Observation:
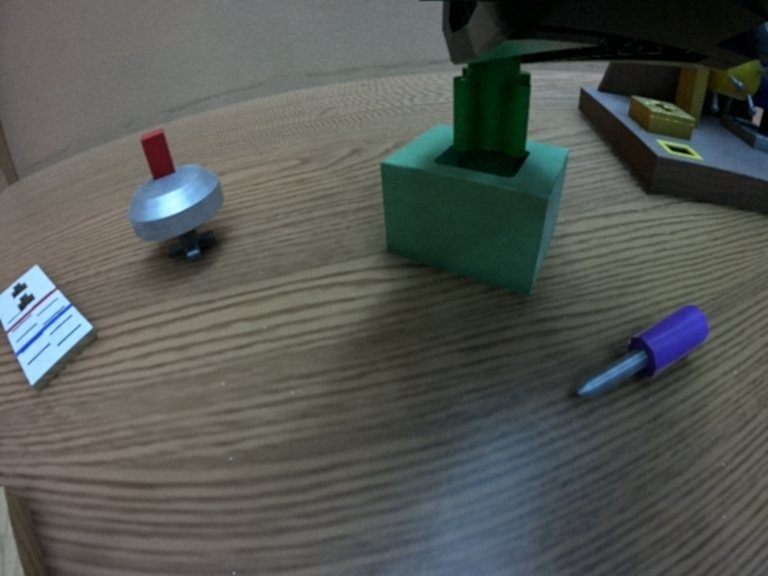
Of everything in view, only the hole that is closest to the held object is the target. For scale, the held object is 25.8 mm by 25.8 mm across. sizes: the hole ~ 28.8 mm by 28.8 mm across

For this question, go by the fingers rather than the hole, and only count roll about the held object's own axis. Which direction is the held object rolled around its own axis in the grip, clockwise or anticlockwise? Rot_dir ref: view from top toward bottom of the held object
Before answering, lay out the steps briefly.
Across its bottom, its midline runs from (457, 137) to (525, 145)
Square in the fingers, that would run from (460, 144) to (520, 138)
So it's rolled about 32° clockwise
So: clockwise
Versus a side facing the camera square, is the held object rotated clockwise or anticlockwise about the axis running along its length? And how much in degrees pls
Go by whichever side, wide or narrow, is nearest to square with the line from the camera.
4 degrees clockwise
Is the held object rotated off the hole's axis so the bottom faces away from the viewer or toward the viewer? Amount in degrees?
1 degree away
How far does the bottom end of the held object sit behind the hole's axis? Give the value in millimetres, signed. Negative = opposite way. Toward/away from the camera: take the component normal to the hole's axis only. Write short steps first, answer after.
Bottom at (491, 141), hole at (484, 155)
Gap along the axis ≈ 2.2 mm
Pushed straight in, it lands at (491, 146)
Its miss has a component of 9.6 px away from the viewer
Scale that way ≈ 0.96 px/mm
Offset = 9.6 / 0.96 = 10.0 mm
So: 10.0
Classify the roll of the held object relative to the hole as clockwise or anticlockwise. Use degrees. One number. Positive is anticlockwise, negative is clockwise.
12
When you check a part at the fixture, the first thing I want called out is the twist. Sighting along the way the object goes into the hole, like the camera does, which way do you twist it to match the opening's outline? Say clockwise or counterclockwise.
clockwise
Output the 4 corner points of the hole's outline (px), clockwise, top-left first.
(430, 162), (460, 137), (531, 151), (512, 179)
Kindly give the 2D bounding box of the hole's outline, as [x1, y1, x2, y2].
[430, 137, 531, 179]
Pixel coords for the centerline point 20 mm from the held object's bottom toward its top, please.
(493, 90)
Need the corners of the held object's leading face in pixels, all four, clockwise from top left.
(463, 127), (526, 134), (524, 158), (451, 150)
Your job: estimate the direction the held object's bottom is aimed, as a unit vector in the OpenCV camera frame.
[0.07, 0.74, 0.67]
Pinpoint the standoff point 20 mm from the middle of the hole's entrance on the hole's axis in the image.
(486, 101)
